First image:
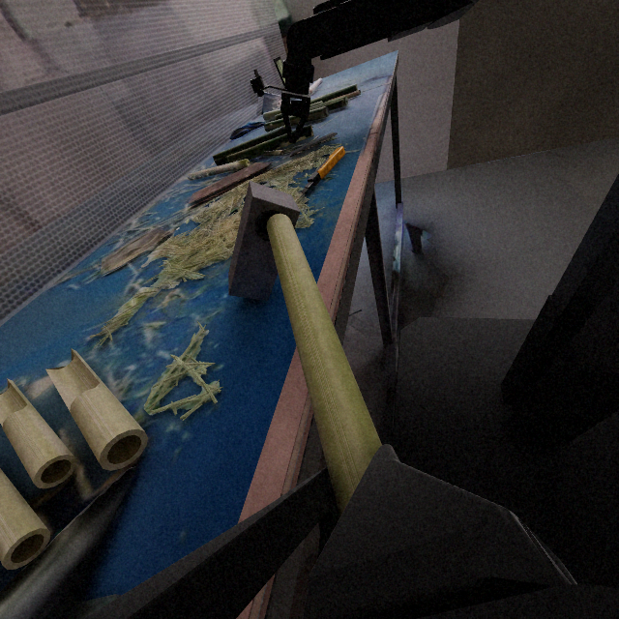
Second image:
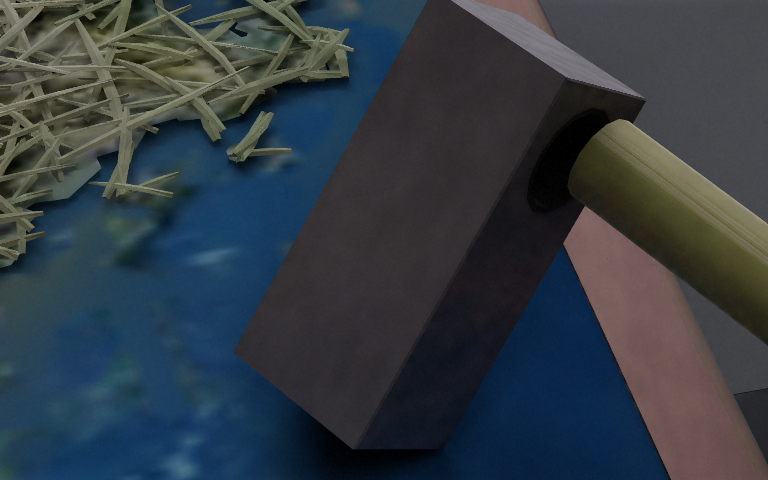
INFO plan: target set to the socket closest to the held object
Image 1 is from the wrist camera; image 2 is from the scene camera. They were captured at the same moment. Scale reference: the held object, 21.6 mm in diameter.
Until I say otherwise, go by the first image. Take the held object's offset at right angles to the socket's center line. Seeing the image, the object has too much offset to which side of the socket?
The right
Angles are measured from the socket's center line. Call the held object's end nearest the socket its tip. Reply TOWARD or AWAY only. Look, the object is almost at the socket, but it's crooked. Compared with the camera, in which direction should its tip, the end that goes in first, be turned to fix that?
AWAY
